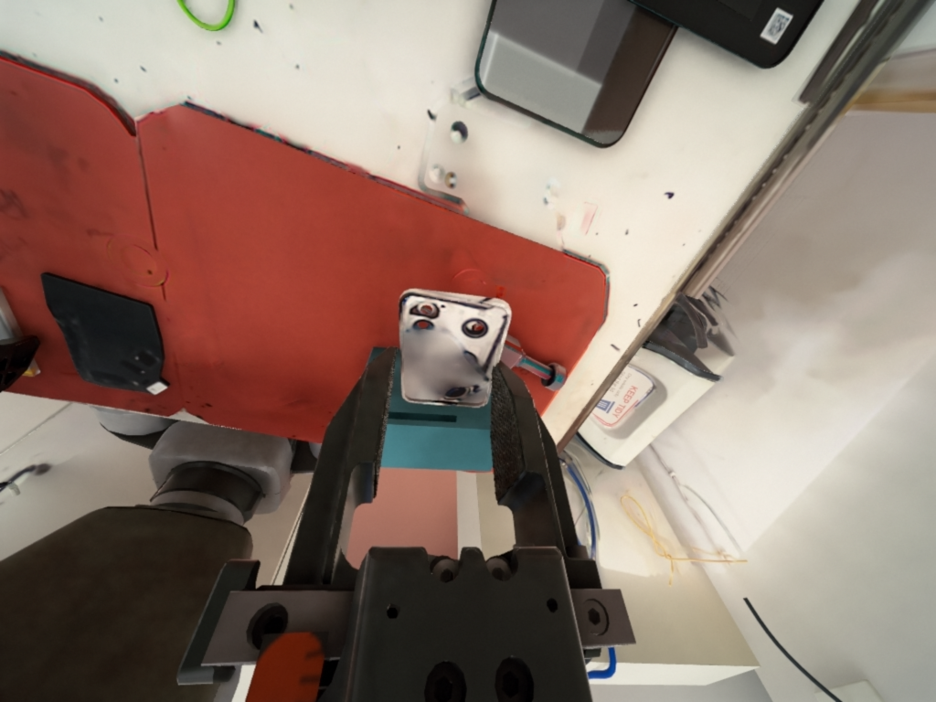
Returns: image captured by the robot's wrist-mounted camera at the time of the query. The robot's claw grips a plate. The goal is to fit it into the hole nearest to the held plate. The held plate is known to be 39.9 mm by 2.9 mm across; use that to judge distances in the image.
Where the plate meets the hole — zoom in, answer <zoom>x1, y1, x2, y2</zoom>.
<zoom>340, 230, 630, 520</zoom>
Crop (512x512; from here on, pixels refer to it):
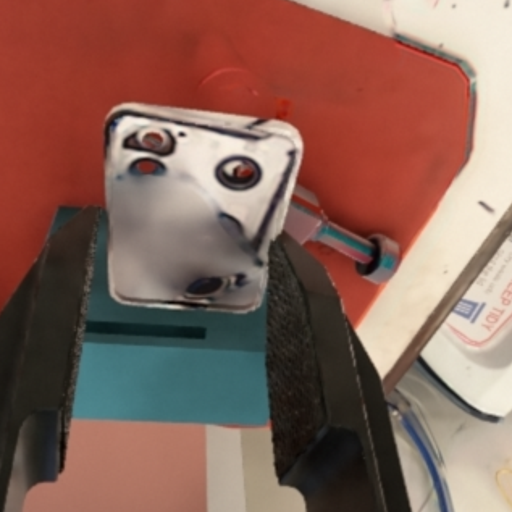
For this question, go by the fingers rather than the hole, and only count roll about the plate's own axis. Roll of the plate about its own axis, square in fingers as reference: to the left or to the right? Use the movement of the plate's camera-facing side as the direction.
Left
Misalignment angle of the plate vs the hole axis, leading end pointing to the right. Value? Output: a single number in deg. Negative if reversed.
0
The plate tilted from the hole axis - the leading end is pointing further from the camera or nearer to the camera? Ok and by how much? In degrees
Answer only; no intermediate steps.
Further, 12°
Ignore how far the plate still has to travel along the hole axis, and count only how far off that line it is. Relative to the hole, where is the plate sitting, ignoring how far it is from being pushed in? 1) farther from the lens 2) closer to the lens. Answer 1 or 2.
2
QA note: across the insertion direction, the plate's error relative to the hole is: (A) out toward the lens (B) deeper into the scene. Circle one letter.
A
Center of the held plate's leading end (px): (185, 305)
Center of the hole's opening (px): (134, 329)
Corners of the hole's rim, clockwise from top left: (61, 318), (206, 327), (207, 339), (58, 331)
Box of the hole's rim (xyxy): [58, 318, 207, 339]
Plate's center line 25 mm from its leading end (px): (192, 245)
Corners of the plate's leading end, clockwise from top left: (118, 296), (250, 305), (251, 314), (117, 305)
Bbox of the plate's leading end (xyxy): [117, 296, 251, 314]
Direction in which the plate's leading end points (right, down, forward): [-0.13, 0.69, 0.71]
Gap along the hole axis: 14.3 mm
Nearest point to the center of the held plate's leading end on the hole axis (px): (136, 292)
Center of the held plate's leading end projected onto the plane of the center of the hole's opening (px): (180, 342)
